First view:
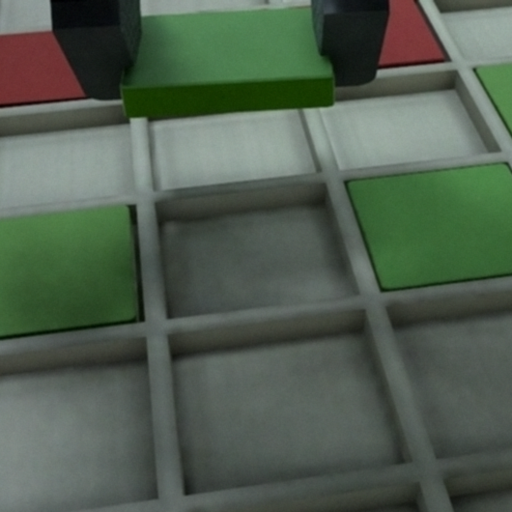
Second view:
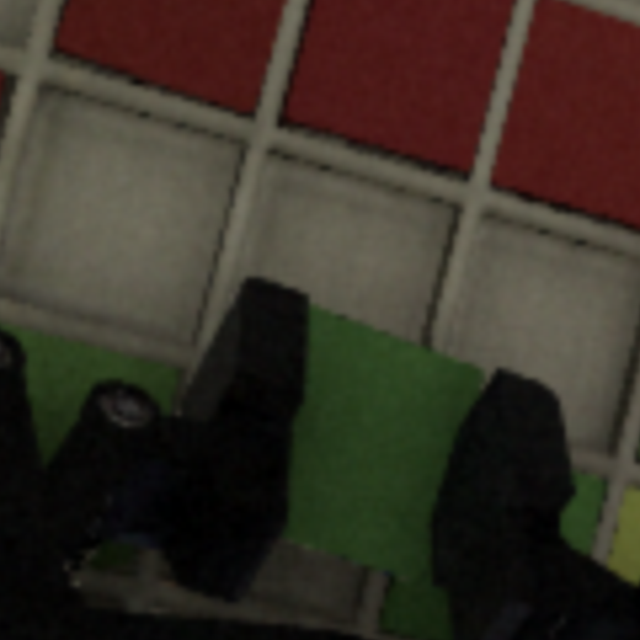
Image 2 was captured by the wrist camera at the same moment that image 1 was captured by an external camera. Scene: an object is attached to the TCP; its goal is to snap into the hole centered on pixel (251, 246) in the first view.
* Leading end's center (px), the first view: [229, 73]
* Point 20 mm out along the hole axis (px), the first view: [240, 116]
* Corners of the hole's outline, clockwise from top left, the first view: [153, 201], [326, 182], [361, 295], [164, 320]
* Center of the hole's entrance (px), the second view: [283, 503]
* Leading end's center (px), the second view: [343, 440]
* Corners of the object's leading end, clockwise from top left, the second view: [275, 296], [475, 372], [411, 582], [203, 512]
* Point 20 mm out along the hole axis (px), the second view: [321, 528]
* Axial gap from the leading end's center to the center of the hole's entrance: 20.2 mm
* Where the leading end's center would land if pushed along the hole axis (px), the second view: [303, 423]
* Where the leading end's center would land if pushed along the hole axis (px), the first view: [242, 203]
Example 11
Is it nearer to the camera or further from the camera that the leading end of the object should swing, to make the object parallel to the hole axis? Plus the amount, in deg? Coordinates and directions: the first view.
Further, 7 deg
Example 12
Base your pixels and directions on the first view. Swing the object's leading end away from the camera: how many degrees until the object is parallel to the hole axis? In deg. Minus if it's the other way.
7
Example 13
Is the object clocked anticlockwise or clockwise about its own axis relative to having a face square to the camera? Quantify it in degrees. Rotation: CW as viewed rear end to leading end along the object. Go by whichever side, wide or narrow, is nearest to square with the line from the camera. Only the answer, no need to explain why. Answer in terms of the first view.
Clockwise, 2 deg
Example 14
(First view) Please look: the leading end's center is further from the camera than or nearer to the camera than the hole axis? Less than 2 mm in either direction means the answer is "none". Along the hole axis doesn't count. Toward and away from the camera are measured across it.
Further
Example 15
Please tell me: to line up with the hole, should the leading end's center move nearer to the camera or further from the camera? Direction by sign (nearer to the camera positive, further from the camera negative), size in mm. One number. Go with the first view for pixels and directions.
10.4
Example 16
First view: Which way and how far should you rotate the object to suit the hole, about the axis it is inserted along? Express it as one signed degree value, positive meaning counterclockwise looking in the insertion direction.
+5°
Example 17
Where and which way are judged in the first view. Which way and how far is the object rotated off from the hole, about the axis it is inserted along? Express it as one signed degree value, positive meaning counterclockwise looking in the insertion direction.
-5°
